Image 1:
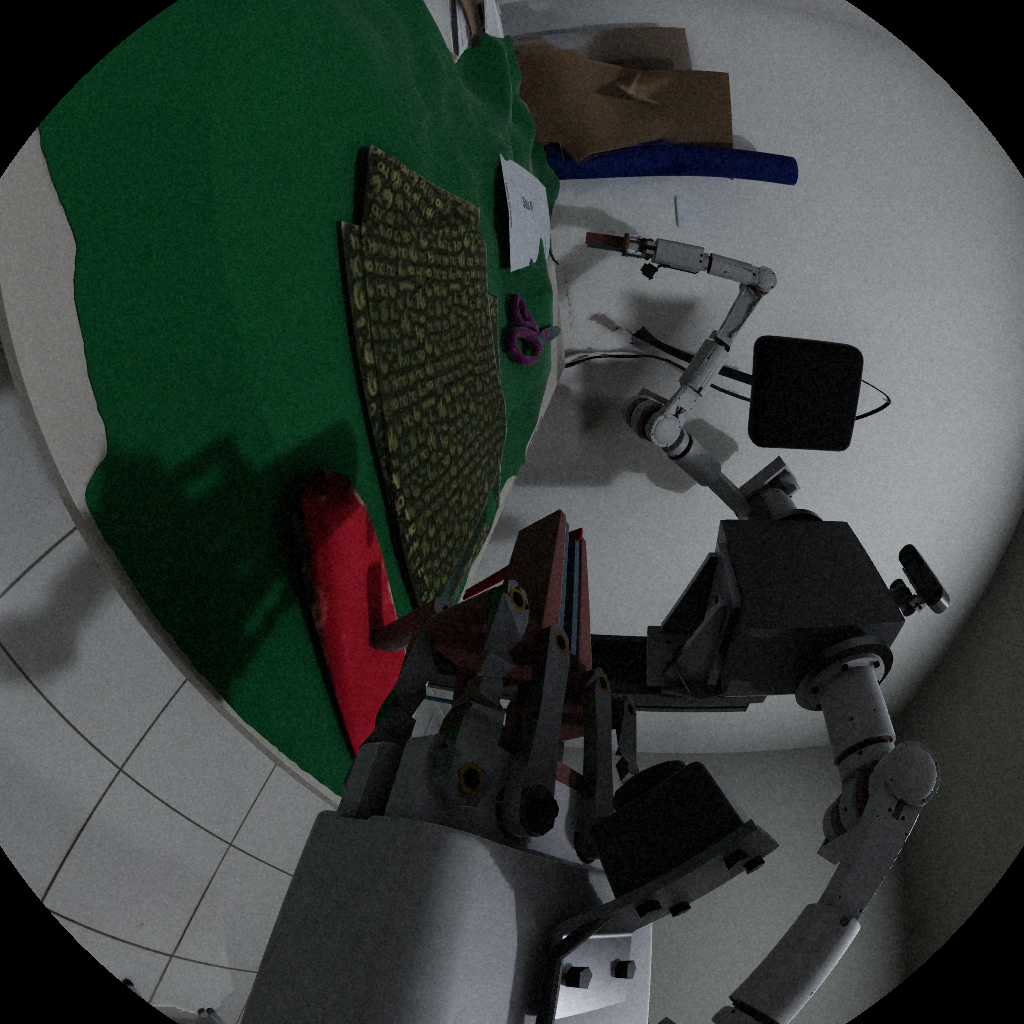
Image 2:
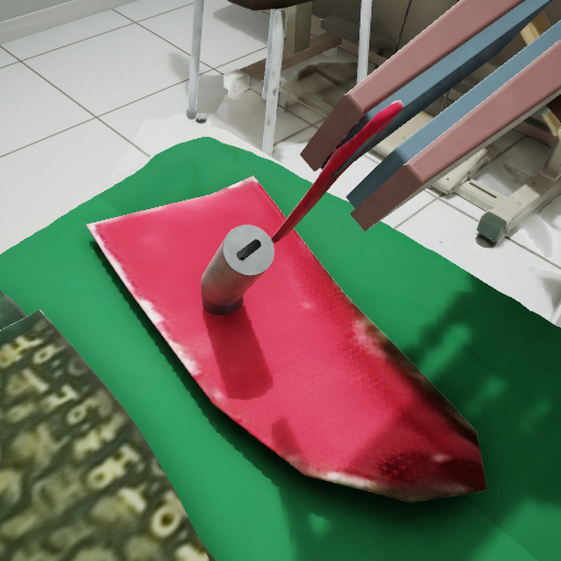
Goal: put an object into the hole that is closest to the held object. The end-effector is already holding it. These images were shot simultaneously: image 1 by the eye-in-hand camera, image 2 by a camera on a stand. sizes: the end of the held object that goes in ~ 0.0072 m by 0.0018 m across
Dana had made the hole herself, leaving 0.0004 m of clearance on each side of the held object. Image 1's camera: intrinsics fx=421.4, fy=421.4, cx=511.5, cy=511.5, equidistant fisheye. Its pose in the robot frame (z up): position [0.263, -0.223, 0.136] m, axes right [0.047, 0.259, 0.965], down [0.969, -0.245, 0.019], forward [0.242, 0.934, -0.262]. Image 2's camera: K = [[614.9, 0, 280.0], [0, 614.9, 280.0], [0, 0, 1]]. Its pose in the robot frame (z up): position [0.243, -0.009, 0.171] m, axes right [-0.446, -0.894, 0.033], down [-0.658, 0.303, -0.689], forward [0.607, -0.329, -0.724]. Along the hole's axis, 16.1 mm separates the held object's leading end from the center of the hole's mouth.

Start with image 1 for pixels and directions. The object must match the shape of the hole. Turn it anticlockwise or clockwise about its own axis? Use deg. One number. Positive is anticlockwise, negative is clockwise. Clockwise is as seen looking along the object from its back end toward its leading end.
0
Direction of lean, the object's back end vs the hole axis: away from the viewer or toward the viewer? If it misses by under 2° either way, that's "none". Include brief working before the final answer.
If it were straight, the object would be seen about 58° from end-on
It's seen about 58° from end-on
Its back end leans 58 - 58 = 0°
=> none
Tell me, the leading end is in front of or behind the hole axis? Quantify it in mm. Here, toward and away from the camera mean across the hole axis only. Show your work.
Image 1: leading end at (464, 595), hole at (444, 610)
Image 2: leading end at (279, 236), hole at (249, 249)
Let g be the gap along the axis, d the offset away from image 1's camera, and s the offset downward in image 1
s ≈ -1.7 mm
In image 1 it looks 10.8 mm out along the axis: 0.82 g + 0.58 d = 10.8
In image 2 it looks 7.2 mm out along the axis: 0.36 g - 0.66 d + 0.66 s = 7.2
Solving: g = 15.9 mm, d = -3.9 mm
=> In front, 3.9 mm
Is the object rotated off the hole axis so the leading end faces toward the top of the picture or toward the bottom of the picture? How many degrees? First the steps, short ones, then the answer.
Leading end at (464, 595)
50 mm back along its center line: (556, 543)
If it were straight, that would be at (556, 544)
The difference has a component of 0.5 px toward the top of the picture
At about 2.46 px/mm, that's 0.5 / 2.46 = 0.2 mm
Its back end leans asin(0.2 / 50) = 0° that way
=> 0°
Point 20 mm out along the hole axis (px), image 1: (476, 593)
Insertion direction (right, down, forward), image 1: [-0.79, 0.50, 0.35]
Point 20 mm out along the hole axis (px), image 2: (266, 226)
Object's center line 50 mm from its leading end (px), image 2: (352, 151)
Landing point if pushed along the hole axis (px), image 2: (263, 254)
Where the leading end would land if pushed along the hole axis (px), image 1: (438, 609)
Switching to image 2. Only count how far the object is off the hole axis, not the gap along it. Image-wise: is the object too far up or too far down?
Too far down
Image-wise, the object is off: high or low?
Low
